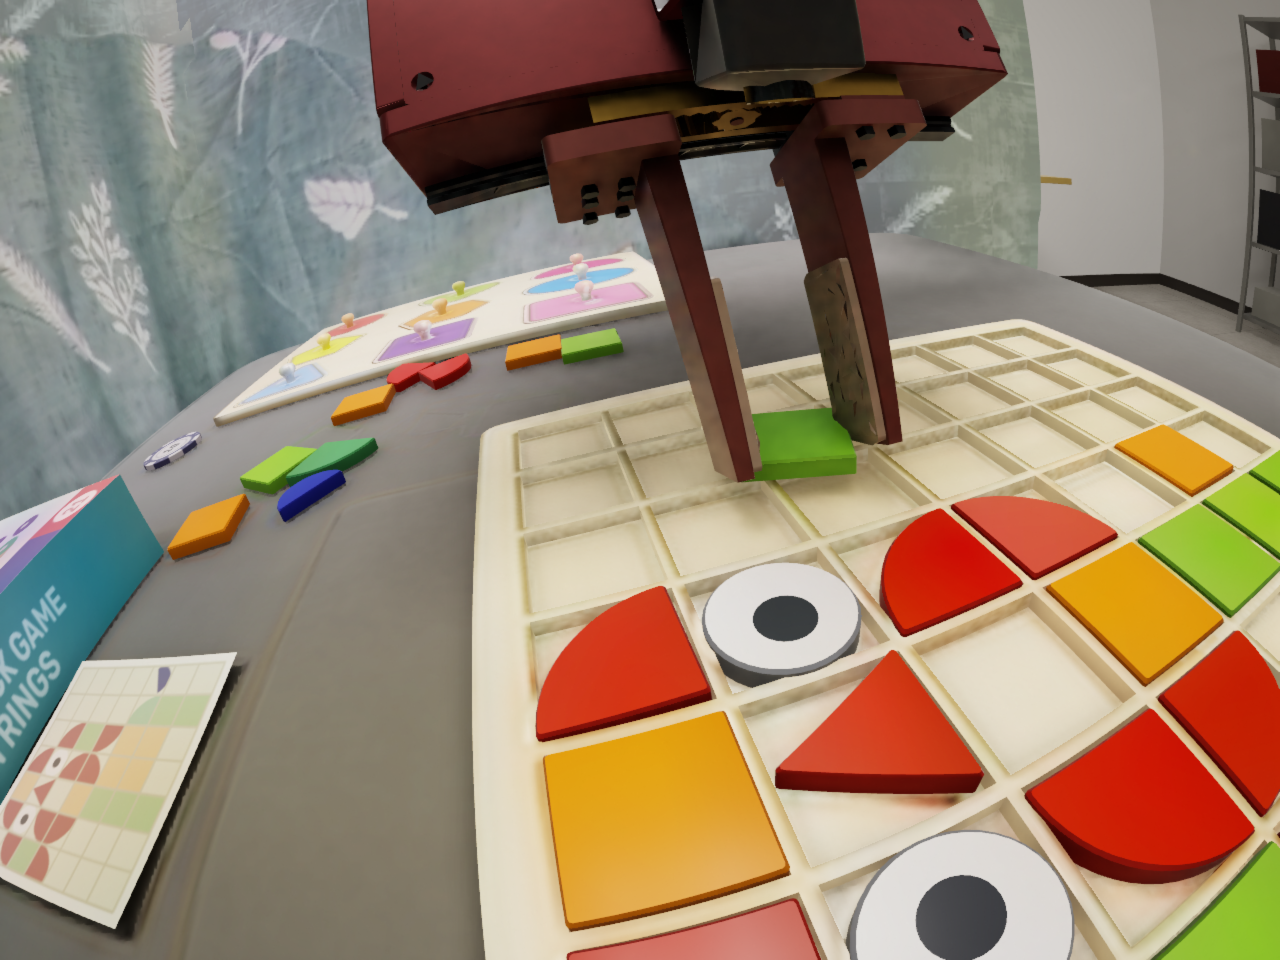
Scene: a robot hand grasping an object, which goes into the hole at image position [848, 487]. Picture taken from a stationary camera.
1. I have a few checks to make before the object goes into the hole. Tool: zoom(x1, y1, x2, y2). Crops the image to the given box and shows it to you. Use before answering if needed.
zoom(560, 240, 910, 590)
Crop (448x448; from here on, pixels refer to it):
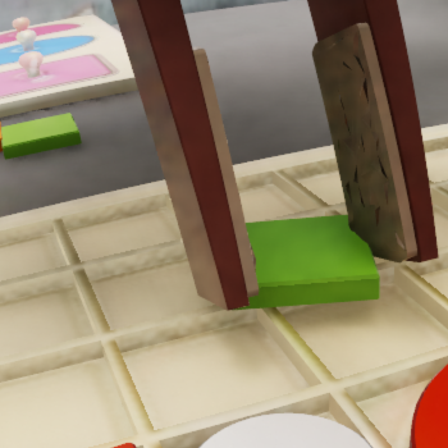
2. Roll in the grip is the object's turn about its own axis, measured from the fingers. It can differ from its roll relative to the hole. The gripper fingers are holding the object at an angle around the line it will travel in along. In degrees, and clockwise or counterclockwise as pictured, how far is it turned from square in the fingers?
19 degrees, clockwise
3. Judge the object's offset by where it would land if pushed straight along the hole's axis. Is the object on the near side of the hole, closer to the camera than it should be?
No
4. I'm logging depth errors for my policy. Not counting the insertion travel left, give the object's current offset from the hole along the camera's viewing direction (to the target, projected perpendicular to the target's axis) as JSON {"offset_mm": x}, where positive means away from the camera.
{"offset_mm": 14}
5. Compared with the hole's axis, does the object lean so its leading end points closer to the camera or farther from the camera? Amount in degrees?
0°
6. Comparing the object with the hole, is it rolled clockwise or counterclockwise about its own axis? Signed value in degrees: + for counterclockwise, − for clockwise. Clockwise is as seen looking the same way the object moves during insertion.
-21
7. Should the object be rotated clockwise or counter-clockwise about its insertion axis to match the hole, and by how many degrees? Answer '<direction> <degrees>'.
counter-clockwise 21
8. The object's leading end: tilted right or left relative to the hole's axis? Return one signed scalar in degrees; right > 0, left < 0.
+1
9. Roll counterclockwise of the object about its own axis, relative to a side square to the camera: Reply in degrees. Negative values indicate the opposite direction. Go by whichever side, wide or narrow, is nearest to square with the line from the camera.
+2
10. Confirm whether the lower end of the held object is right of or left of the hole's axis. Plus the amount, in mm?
left, 12 mm
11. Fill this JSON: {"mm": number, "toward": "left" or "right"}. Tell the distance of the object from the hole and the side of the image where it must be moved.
{"mm": 12, "toward": "right"}
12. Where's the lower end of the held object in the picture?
(300, 269)
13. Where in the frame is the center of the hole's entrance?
(369, 316)
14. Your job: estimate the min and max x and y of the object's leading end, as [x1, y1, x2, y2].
[228, 233, 380, 310]
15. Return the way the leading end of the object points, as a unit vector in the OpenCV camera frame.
[0.18, 0.86, 0.48]
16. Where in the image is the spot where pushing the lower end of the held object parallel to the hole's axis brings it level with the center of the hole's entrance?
(300, 277)
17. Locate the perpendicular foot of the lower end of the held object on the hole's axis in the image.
(369, 307)
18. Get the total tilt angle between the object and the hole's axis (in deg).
1°
